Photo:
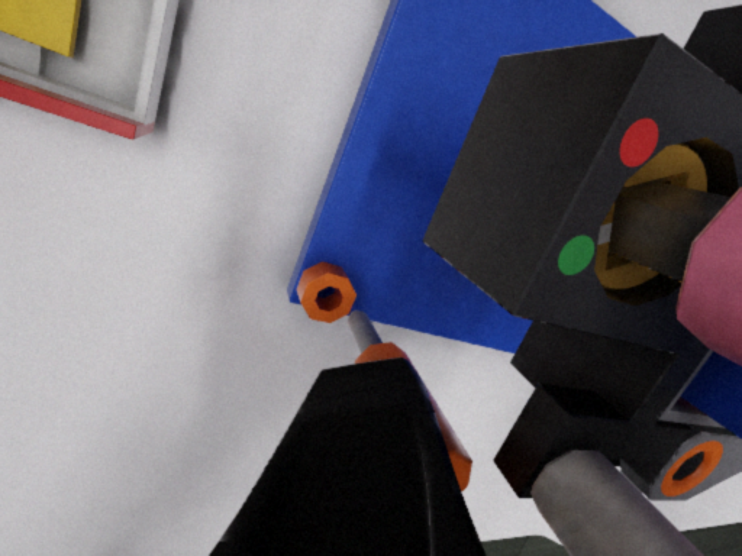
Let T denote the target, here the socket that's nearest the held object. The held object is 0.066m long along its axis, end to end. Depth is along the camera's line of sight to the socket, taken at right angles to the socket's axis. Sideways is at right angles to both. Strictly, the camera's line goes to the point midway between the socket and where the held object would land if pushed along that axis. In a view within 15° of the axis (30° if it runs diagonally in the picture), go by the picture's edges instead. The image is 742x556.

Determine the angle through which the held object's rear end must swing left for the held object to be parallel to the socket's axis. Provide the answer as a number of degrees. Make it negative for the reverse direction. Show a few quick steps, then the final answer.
Leading end at (355, 314)
20 mm back along its center line: (371, 348)
If it were straight, that would be at (372, 348)
The difference has a component of 1.0 px left
At about 3.53 px/mm, that's 1.0 / 3.53 = 0.3 mm
Its rear end leans asin(0.3 / 20) = 1° that way, so its leading end points right
Answer: -1
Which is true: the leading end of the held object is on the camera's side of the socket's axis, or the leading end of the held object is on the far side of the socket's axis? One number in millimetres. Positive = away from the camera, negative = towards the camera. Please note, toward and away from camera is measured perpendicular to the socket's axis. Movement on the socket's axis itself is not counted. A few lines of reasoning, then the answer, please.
Leading end at (355, 314), socket at (329, 299)
Gap along the axis ≈ 21.6 mm
Pushed straight in, it lands at (340, 287)
Its miss has a component of 5.8 px towards the camera
Scale that way ≈ 2.33 px/mm
Offset = 5.8 / 2.33 = 2.5 mm
Answer: -2.5
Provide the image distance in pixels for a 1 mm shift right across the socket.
2.7
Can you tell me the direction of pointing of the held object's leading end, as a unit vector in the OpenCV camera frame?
[-0.27, -0.39, 0.88]
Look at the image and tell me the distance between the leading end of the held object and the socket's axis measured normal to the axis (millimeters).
6.3 mm
